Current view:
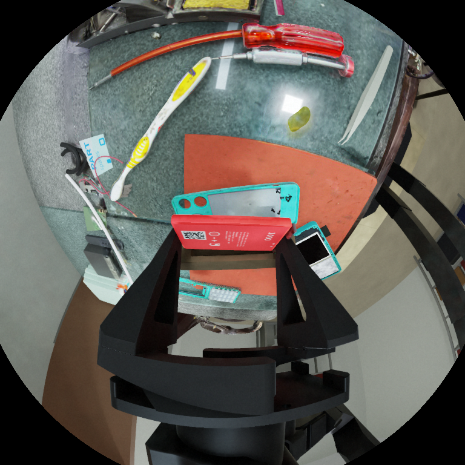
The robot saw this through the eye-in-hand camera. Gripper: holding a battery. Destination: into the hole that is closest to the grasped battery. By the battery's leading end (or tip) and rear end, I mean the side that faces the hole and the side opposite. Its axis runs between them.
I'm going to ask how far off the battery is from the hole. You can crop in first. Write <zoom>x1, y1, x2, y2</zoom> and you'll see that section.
<zoom>150, 160, 290, 300</zoom>
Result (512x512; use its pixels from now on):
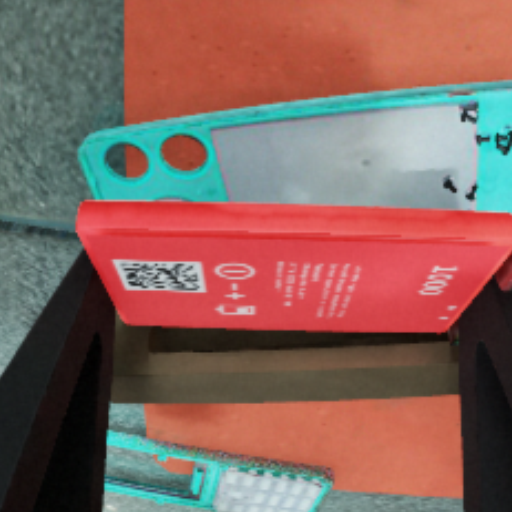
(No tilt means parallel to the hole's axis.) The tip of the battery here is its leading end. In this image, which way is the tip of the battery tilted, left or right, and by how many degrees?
Left, 9.6 degrees
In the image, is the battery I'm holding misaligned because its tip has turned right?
No
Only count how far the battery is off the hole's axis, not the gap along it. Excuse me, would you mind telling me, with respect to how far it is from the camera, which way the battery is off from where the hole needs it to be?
Too near the camera
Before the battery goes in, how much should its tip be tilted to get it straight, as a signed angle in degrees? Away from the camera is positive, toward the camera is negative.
-11.8°
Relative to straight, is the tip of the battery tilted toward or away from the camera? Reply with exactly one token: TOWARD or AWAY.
AWAY
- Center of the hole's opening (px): (300, 328)
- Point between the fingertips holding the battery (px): (291, 266)
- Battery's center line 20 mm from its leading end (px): (300, 281)
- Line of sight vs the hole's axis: 28.7°
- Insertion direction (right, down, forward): [0.16, 0.54, 0.83]
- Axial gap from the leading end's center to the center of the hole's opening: 9.5 mm
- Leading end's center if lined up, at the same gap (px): (293, 307)
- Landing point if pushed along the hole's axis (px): (301, 340)
